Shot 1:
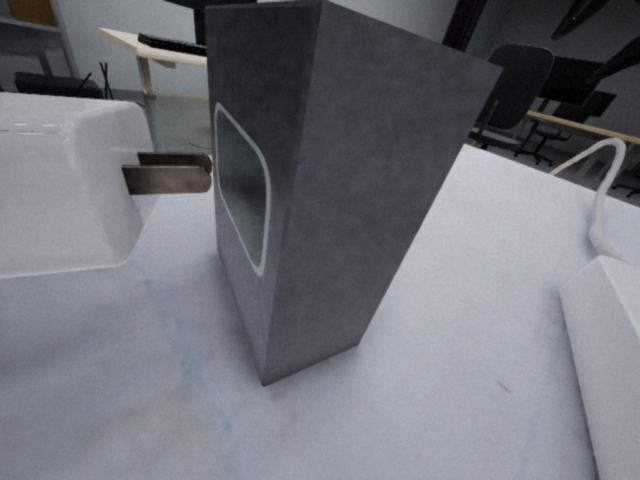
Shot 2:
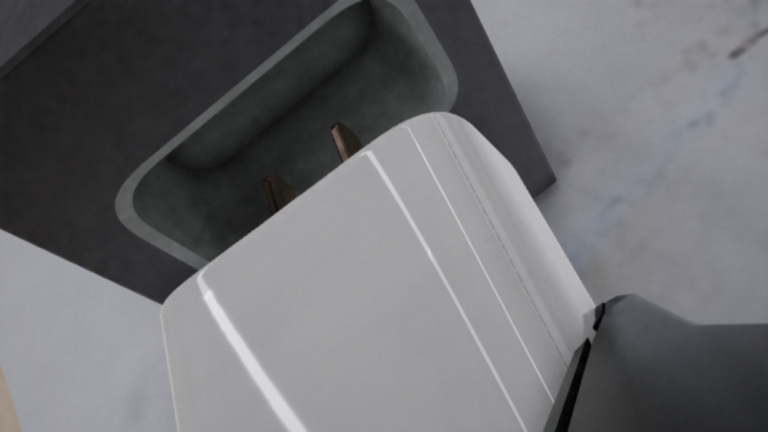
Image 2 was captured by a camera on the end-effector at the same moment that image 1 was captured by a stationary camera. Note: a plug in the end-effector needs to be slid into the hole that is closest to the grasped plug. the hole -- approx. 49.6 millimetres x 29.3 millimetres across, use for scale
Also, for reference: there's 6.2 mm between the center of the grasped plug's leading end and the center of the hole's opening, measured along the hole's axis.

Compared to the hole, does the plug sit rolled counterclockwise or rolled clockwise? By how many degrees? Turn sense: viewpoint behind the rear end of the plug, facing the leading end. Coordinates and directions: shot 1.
8° counterclockwise
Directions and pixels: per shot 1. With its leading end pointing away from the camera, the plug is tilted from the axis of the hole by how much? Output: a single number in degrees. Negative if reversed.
-11
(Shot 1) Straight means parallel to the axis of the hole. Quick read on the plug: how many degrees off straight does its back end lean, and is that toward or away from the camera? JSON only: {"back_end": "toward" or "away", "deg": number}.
{"back_end": "away", "deg": 11}
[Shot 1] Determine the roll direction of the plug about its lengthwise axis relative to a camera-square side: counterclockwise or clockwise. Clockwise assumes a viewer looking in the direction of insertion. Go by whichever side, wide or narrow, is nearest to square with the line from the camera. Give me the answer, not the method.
clockwise
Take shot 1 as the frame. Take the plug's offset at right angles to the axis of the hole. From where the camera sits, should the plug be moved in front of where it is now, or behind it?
behind
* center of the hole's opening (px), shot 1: [235, 181]
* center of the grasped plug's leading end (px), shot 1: [212, 171]
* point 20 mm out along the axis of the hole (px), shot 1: [150, 184]
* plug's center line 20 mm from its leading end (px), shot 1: [118, 171]
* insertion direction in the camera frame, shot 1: [0.86, -0.15, 0.49]
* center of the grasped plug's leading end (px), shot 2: [308, 153]
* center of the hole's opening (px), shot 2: [299, 148]
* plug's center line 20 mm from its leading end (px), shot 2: [348, 265]
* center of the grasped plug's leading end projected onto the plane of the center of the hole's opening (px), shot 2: [293, 129]
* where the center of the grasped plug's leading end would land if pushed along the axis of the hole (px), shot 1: [236, 171]
